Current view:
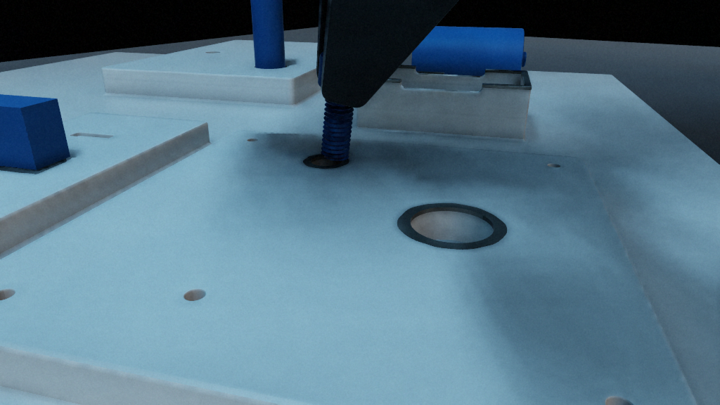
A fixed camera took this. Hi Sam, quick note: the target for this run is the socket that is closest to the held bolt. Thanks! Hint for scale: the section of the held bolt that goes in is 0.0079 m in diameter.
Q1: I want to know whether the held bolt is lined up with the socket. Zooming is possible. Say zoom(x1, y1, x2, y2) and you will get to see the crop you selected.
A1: zoom(290, 110, 390, 210)
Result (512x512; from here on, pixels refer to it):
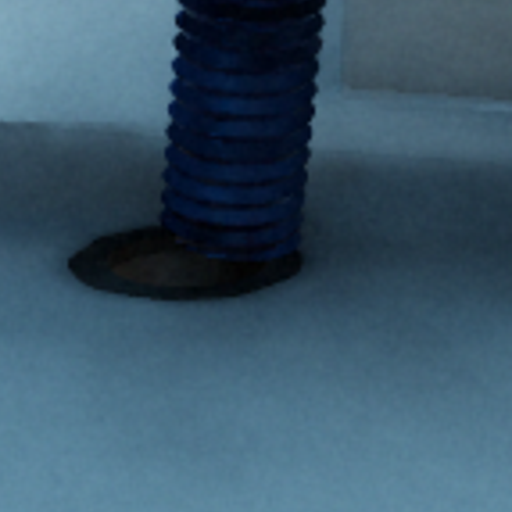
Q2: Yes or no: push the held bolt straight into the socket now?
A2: No. Tilt the held bolt's back end 5° left and 6° to the far side, pivoting on its bottom. Shift the held bolt 2.4 mm left and 2.3 mm to the near side. Then guide it straight in.
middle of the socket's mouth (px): (187,260)
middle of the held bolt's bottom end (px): (230,232)
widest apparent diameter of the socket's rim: 161 px
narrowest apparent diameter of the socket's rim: 51 px
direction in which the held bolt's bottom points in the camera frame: [-0.11, 0.87, 0.48]
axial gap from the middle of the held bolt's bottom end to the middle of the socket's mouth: 0.8 mm
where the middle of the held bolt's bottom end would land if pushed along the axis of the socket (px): (230,247)
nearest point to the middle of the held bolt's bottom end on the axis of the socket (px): (187,245)
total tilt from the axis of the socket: 8°
